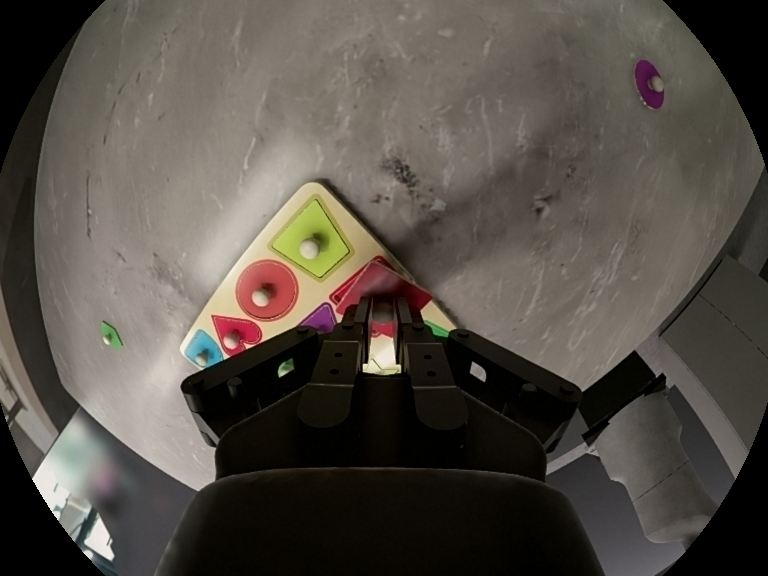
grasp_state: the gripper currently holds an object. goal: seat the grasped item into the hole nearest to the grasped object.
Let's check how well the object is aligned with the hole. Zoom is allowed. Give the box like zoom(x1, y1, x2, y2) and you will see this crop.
zoom(300, 170, 490, 360)
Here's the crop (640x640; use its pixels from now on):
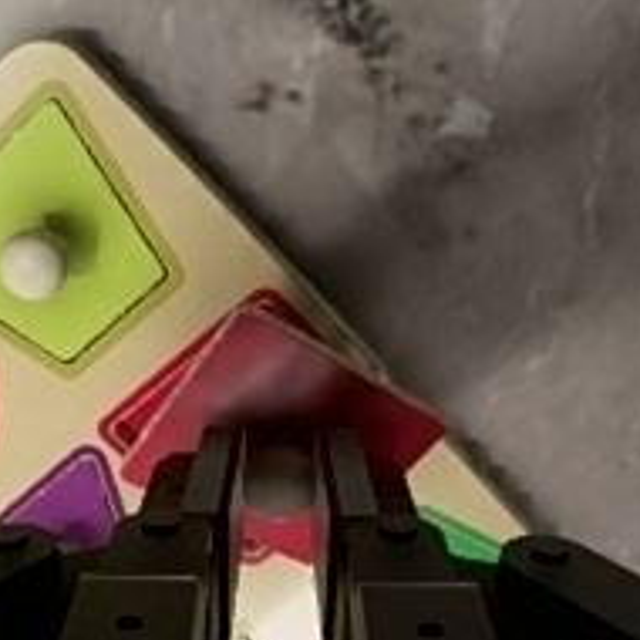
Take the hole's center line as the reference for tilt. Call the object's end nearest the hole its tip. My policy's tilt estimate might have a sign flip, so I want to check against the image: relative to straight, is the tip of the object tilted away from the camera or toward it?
The tip is tilted toward the camera.
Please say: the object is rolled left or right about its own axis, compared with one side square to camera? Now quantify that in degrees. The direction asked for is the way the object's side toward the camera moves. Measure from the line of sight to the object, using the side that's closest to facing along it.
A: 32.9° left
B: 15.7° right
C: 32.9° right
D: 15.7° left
C
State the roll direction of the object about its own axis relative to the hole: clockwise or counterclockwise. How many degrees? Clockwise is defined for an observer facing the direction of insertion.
counterclockwise, 14.7°
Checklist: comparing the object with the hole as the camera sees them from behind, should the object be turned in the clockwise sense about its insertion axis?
Yes
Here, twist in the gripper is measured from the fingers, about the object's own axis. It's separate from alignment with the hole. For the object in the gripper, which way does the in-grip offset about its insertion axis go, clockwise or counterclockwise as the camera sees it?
clockwise
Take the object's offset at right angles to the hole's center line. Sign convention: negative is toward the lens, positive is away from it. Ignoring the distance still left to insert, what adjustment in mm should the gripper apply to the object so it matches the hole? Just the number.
13.9
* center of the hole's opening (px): (257, 438)
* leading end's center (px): (280, 441)
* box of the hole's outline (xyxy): [108, 299, 407, 557]
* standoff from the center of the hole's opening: 23.4 mm
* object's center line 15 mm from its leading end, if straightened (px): (279, 490)
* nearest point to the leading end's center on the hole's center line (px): (253, 505)
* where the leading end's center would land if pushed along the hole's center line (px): (281, 379)
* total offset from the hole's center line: 14.5 mm
